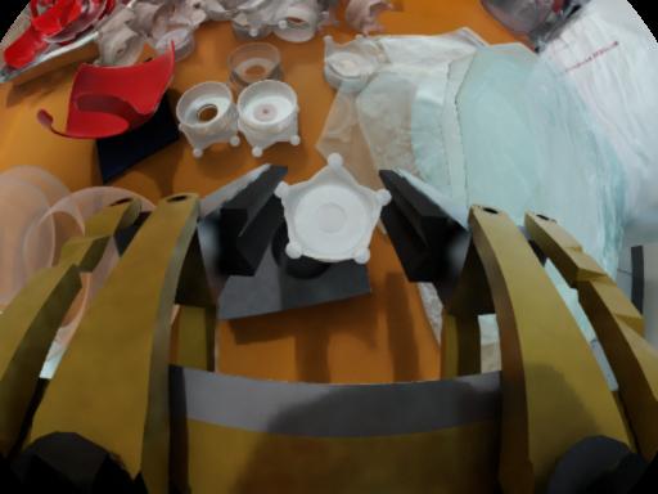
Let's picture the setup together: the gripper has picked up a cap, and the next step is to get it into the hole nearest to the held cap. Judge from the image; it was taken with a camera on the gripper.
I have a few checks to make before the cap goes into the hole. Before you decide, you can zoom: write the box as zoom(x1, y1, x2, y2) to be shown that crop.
zoom(230, 130, 440, 340)
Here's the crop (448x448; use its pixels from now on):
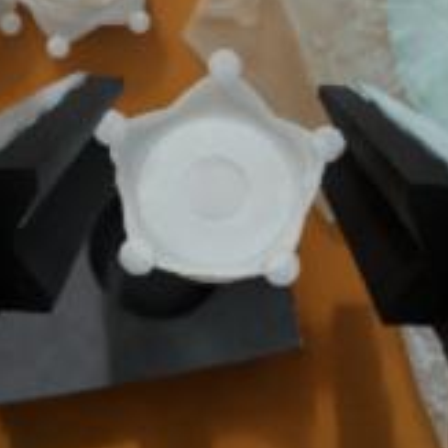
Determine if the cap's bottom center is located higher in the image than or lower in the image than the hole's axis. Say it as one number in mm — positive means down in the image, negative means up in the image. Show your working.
Bottom at (214, 207), hole at (162, 245)
Gap along the axis ≈ 10.6 mm
Pushed straight in, it lands at (208, 214)
Its miss has a component of 31.5 px up in the image
Scale that way ≈ 3.72 px/mm
Offset = 31.5 / 3.72 = 8.5 mm
=> -8.5
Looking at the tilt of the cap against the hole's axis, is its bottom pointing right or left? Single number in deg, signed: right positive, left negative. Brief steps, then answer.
Bottom at (214, 207)
30 mm back along its center line: (216, 165)
If it were straight, that would be at (241, 177)
The difference has a component of 23.7 px left
At about 4.92 px/mm, that's 23.7 / 4.92 = 4.8 mm
Its upper end leans asin(4.8 / 30) = 9° that way, so its bottom points right
=> 9
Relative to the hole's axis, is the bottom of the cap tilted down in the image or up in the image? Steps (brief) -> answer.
Bottom at (214, 207)
30 mm back along its center line: (216, 165)
If it were straight, that would be at (241, 177)
The difference has a component of 11.9 px up in the image
At about 4.82 px/mm, that's 11.9 / 4.82 = 2.5 mm
Its upper end leans asin(2.5 / 30) = 5° that way, so its bottom points down in the image
=> down
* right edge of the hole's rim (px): (235, 246)
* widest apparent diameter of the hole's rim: 149 px
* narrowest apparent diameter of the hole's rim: 146 px
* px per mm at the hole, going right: 3.8
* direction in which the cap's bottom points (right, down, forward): [-0.01, 0.21, 0.98]
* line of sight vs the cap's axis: 16°
